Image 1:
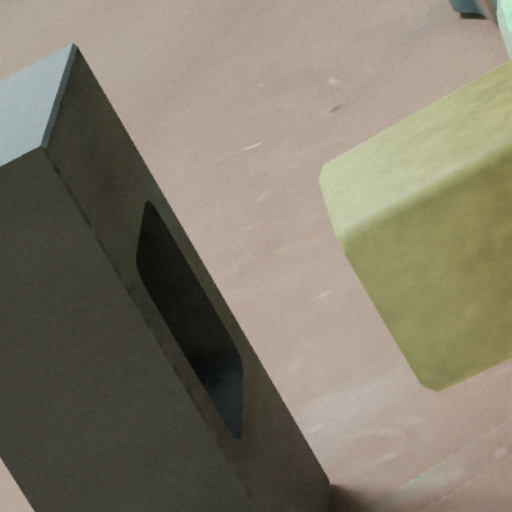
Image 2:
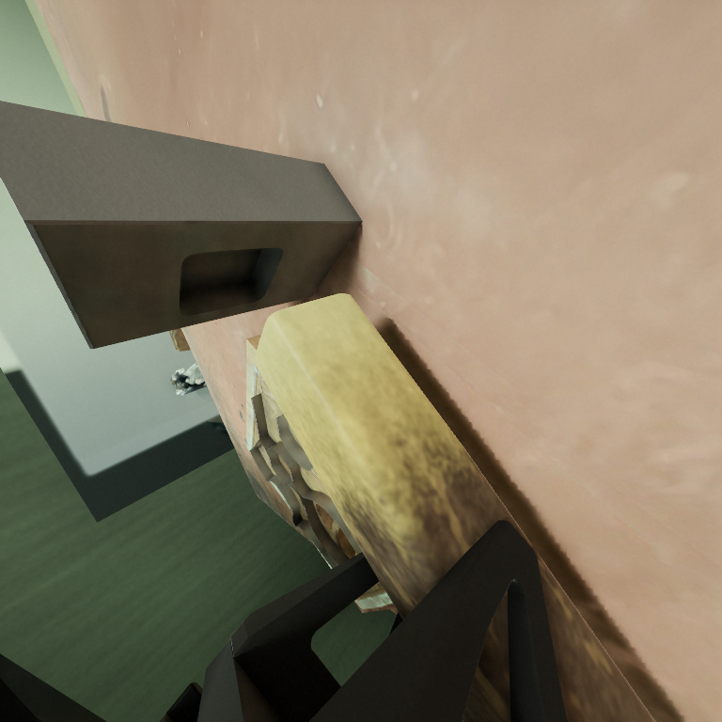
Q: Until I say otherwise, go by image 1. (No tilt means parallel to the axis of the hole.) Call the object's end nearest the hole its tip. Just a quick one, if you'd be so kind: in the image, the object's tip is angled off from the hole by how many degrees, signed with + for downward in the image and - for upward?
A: +2°
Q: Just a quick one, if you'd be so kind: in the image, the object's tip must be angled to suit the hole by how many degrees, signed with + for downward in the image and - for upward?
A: -2°
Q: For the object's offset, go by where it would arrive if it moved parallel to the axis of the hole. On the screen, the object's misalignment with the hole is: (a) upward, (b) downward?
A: (b) downward
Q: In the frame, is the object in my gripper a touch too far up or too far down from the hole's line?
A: down
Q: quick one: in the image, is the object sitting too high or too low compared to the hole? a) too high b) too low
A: b
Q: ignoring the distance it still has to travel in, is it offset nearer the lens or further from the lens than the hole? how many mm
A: further from the lens, 12 mm
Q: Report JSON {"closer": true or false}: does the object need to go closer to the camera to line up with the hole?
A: {"closer": true}
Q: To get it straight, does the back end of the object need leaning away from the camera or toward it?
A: Toward the camera
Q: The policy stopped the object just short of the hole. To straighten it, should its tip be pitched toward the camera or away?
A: Its tip should be pitched away from the camera.
